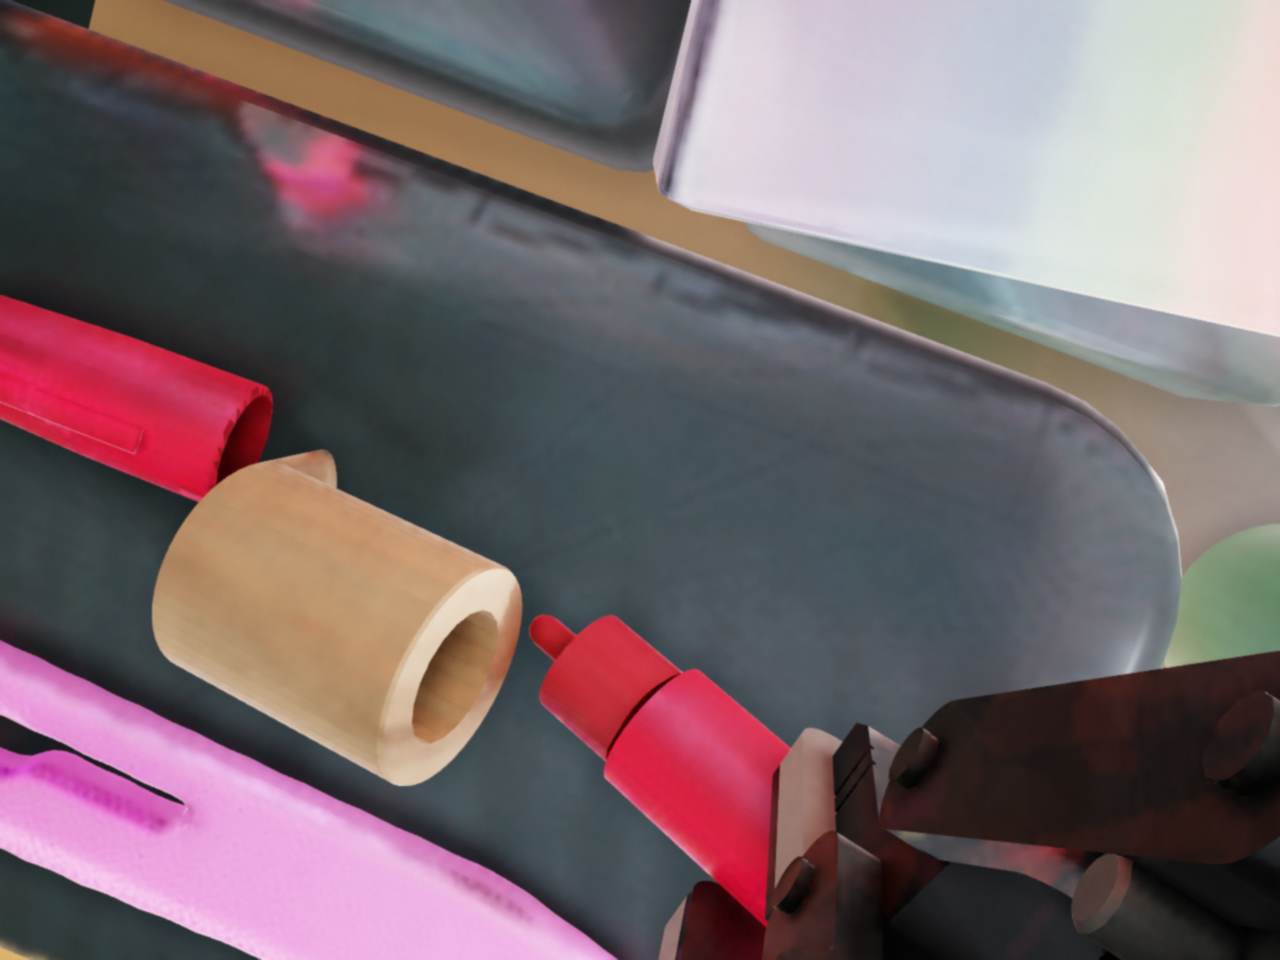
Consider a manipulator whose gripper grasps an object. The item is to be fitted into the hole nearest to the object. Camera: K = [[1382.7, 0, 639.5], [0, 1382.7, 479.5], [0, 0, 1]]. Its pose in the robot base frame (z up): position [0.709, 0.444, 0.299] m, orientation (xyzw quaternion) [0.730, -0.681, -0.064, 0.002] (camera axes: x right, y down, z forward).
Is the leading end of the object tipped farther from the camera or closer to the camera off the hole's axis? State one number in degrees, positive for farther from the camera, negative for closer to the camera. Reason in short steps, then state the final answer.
If it were straight, the object would be seen about 68° from end-on
It's seen about 67° from end-on
Its rear end leans 68 - 67 = 1° closer to the camera, so its leading end points farther from the camera
Final answer: 1
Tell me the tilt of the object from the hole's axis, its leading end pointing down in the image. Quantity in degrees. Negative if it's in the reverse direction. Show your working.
Leading end at [533, 620]
30 mm back along its center line: [696, 764]
If it were straight, that would be at [729, 713]
The difference has a component of 60.0 px down in the image
At about 7.89 px/mm, that's 60.0 / 7.89 = 7.6 mm
Its rear end leans asin(7.6 / 30) = 15° that way, so its leading end points up in the image
Final answer: -15
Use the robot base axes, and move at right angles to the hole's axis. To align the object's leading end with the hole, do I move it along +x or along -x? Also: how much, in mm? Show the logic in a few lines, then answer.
Move down in the image ≈ 11.0 mm, along [-0.89, 0.35, 0.27]
Move farther from the camera ≈ -13.4 mm, along [-0.35, -0.19, -0.91]
x: 11.0 × -0.89 + -13.4 × -0.35 = -5.1 mm
Final answer: 5.1 mm -x
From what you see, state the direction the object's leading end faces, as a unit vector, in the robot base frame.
[0.48, 0.79, -0.37]
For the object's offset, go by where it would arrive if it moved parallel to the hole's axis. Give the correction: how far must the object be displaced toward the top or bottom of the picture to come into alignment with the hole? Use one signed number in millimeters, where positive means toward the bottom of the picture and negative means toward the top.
+11.0 mm
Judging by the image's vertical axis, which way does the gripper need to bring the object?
Down
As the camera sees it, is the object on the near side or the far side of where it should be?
the far side
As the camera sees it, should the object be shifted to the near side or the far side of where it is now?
the near side
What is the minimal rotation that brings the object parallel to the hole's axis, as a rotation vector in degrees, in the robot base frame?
[6, 3, 13]
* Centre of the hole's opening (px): [456, 677]
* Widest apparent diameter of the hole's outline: 146 px
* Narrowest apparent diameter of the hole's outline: 58 px
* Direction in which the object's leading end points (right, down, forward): [-0.72, -0.57, 0.39]
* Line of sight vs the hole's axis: 66°
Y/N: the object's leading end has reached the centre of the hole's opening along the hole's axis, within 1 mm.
Yes
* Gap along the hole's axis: 0.6 mm
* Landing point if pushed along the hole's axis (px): [530, 619]
